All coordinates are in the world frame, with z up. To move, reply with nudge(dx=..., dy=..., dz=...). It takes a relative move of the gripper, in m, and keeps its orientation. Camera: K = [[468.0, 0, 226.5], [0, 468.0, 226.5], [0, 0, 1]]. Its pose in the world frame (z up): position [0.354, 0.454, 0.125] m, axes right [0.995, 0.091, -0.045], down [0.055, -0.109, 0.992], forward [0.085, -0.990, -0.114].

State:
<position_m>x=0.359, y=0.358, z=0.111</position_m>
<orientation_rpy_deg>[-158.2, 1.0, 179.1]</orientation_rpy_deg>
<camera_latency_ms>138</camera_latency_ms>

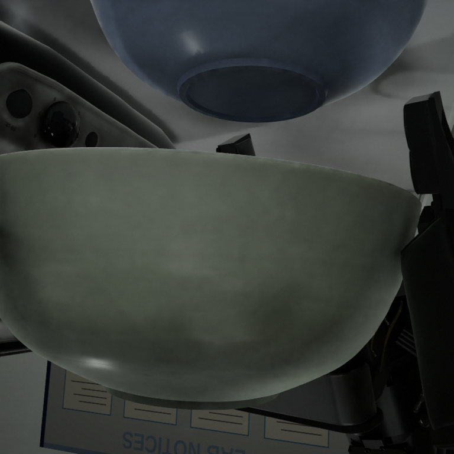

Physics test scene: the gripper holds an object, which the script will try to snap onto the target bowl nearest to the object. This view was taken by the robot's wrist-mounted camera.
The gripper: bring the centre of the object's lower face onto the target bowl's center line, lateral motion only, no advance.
nudge(dx=0.017, dy=-0.016, dz=0.000)

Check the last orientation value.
[-158.2, 1.0, 179.1]
